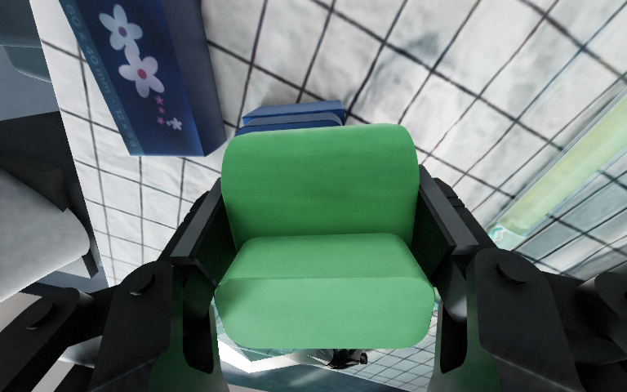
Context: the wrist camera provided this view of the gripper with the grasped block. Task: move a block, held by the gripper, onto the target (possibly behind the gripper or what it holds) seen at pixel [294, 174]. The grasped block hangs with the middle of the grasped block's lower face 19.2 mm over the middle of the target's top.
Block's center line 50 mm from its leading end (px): (319, 254)
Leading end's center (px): (321, 191)
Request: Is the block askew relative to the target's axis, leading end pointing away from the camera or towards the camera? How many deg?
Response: Away, 11 degrees
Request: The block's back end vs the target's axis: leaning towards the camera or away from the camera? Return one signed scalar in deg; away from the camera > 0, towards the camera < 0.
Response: -11
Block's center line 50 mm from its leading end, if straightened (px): (317, 277)
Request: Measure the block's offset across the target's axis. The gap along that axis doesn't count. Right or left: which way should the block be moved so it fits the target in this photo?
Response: left
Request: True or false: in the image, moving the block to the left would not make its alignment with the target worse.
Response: True
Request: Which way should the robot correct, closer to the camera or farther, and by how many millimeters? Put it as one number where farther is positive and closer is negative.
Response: +3 mm
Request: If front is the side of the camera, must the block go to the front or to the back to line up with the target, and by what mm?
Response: To the back, 3 mm.
